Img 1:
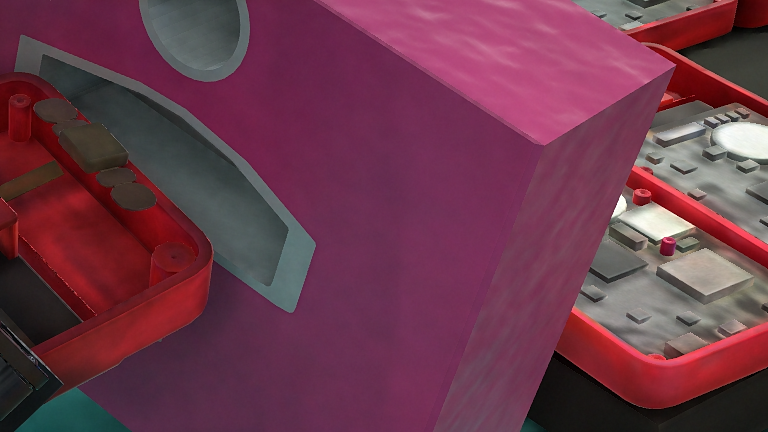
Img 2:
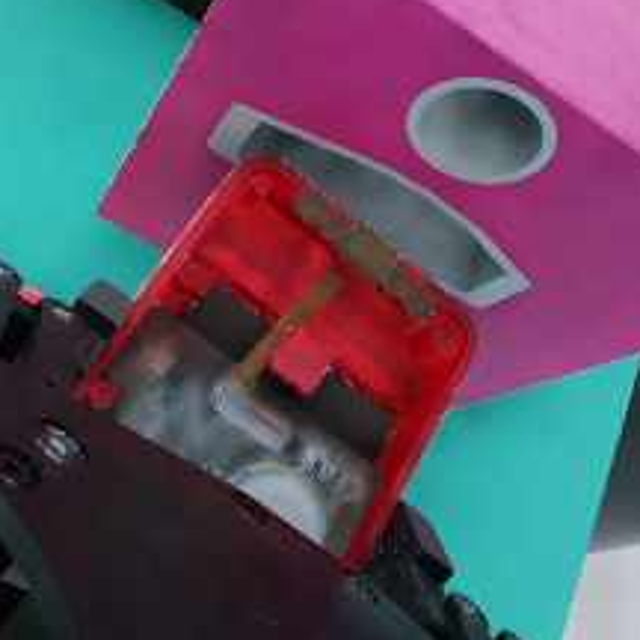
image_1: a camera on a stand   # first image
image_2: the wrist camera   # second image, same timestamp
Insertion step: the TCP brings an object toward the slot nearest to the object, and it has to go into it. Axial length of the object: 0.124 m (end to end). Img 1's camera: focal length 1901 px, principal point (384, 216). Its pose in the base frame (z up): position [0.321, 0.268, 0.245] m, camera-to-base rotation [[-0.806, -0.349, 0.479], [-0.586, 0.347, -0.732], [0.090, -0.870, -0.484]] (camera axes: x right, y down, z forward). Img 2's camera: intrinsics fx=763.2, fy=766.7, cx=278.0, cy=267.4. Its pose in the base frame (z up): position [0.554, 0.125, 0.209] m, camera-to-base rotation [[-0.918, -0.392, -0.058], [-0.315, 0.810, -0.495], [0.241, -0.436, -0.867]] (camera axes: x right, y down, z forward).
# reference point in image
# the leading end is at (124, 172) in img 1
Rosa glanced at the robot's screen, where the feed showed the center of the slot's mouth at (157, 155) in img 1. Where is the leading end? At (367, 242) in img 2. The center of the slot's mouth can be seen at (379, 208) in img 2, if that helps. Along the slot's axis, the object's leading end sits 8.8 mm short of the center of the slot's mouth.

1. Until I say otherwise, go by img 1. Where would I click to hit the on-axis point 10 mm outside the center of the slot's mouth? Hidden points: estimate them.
(121, 173)
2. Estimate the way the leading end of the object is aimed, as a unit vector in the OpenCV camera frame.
[0.74, -0.39, 0.55]
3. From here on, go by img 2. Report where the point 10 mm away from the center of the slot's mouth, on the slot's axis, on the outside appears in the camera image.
(367, 246)
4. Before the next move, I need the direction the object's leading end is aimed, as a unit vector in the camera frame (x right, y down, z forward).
[0.52, -0.77, 0.37]
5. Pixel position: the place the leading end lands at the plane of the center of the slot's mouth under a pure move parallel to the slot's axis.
(378, 209)
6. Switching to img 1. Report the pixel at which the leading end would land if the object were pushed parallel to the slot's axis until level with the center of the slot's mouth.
(156, 156)
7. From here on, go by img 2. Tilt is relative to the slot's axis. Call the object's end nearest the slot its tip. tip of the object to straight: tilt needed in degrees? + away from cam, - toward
+5.9°
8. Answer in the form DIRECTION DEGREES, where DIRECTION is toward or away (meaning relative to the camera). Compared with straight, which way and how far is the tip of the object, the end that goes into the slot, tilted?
toward 5.9
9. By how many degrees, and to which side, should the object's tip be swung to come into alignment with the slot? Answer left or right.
12.8 degrees, left
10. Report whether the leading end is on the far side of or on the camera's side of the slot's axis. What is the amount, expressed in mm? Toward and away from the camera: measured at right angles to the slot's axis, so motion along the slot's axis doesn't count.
0.3 mm to the far side
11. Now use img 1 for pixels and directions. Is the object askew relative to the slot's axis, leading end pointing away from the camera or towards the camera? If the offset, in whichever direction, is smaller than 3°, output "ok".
Towards
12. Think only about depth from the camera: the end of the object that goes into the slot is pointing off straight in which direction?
Toward the camera
